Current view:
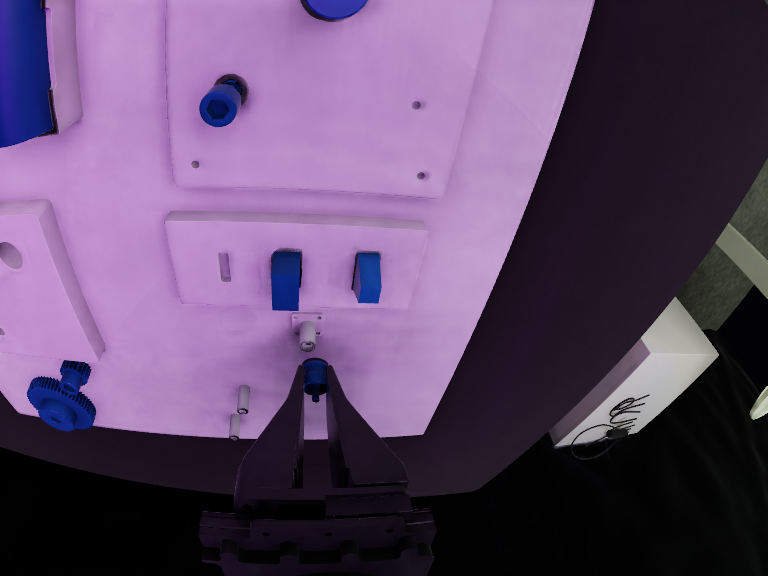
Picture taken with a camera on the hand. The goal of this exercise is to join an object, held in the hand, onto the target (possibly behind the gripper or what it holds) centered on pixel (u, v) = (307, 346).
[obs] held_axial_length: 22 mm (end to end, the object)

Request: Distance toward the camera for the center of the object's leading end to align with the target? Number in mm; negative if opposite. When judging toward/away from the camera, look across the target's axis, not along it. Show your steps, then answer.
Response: Leading end at [315, 365], target at [307, 346]
Gap along the axis ≈ 8.4 mm
Pushed straight on, it lands at [314, 352]
Its miss has a component of 6.2 px away from the camera
Scale that way ≈ 1.21 px/mm
Offset = 6.2 / 1.21 = 5.1 mm
Answer: 5.1

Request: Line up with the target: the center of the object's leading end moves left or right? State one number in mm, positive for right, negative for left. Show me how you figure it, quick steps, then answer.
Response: Leading end at [315, 365], target at [307, 346]
Gap along the axis ≈ 8.4 mm
Pushed straight on, it lands at [314, 352]
Its miss has a component of 6.7 px right
Scale that way ≈ 1.89 px/mm
Offset = 6.7 / 1.89 = 3.5 mm
Answer: -3.5

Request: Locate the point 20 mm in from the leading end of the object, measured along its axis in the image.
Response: [315, 397]

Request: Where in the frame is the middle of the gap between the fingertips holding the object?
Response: [316, 374]

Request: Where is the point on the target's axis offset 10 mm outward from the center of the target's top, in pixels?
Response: [308, 362]

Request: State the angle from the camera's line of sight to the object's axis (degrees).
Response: 53°

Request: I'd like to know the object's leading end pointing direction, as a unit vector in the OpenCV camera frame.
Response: [-0.13, -0.66, 0.74]

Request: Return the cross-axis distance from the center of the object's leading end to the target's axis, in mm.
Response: 6.2 mm
